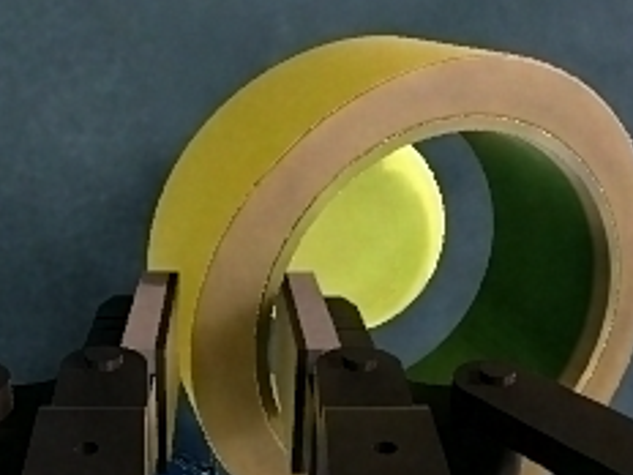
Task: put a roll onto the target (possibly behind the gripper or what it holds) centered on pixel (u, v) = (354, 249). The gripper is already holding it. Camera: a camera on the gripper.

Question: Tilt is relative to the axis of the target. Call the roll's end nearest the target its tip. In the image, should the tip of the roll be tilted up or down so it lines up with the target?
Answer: down
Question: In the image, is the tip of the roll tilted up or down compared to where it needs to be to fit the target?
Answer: up
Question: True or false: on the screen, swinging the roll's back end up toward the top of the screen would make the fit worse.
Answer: False
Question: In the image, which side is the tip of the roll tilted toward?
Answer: Left
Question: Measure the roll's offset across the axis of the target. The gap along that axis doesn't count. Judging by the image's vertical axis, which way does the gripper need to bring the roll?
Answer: Down
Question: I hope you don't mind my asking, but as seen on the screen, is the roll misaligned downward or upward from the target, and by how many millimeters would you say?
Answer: Upward, 3.2 mm
